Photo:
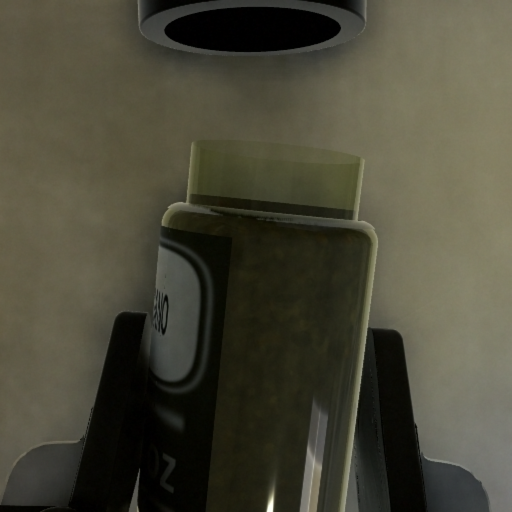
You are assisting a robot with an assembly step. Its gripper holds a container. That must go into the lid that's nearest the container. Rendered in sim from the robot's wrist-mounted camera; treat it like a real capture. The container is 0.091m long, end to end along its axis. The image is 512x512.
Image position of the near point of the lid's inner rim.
[250, 6]
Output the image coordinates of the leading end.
[277, 153]
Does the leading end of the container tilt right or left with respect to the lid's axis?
Right
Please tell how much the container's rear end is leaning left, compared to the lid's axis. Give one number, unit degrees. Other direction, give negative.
7
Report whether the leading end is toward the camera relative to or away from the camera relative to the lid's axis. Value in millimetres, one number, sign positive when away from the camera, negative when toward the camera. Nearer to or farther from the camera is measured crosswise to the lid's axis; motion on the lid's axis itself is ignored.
-3.0
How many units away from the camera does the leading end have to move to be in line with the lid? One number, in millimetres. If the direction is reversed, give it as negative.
3.0
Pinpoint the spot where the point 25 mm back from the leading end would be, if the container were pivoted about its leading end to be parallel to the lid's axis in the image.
[278, 275]
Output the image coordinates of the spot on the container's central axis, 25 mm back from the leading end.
[264, 275]
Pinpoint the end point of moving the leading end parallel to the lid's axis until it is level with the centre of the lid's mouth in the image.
[276, 28]
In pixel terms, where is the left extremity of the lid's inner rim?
[164, 34]
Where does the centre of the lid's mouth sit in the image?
[252, 33]
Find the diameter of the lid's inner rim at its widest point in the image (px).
176 px
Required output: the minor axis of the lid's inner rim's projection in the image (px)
45 px
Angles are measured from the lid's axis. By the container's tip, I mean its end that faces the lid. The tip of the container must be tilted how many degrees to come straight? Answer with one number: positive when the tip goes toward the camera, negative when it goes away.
+3°
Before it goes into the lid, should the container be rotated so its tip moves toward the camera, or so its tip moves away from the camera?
It should be rotated so its tip moves toward the camera.
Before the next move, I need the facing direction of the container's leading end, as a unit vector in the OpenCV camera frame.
[0.10, -0.99, -0.10]
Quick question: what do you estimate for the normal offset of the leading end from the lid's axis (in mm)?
5.6 mm
